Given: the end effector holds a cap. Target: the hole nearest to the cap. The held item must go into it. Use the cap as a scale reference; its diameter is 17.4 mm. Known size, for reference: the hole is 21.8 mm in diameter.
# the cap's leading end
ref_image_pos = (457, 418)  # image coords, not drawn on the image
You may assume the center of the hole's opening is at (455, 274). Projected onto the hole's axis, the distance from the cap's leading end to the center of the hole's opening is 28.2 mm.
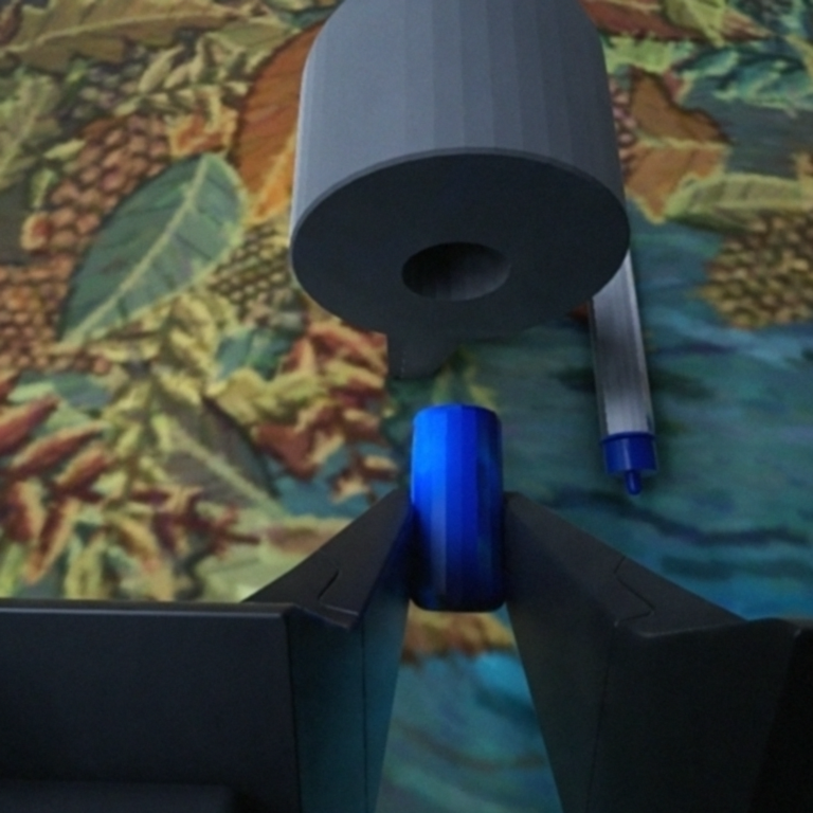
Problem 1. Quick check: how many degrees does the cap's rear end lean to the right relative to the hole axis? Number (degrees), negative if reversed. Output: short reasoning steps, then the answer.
Leading end at (457, 418)
30 mm back along its center line: (457, 574)
If it were straight, that would be at (461, 575)
The difference has a component of 3.9 px to the left
At about 5.49 px/mm, that's 3.9 / 5.49 = 0.7 mm
Its rear end leans asin(0.7 / 30) = 1° that way, so its leading end points to the right
Final answer: -1
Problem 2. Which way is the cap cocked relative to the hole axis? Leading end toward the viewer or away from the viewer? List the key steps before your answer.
If it were straight, the cap would be seen about 74° from end-on
It's seen about 72° from end-on
Its rear end leans 74 - 72 = 2° toward the viewer, so its leading end points away from the viewer
Final answer: Away
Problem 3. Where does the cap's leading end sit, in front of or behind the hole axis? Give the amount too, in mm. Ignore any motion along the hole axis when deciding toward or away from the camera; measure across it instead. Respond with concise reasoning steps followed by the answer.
Leading end at (457, 418), hole at (455, 274)
Gap along the axis ≈ 28.2 mm
Pushed straight in, it lands at (453, 293)
Its miss has a component of 18.7 px away from the viewer
Scale that way ≈ 2.47 px/mm
Offset = 18.7 / 2.47 = 7.6 mm
Final answer: Behind, 7.6 mm
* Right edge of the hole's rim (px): (510, 271)
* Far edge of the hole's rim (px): (455, 300)
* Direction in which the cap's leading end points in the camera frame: [0.03, -0.94, 0.33]
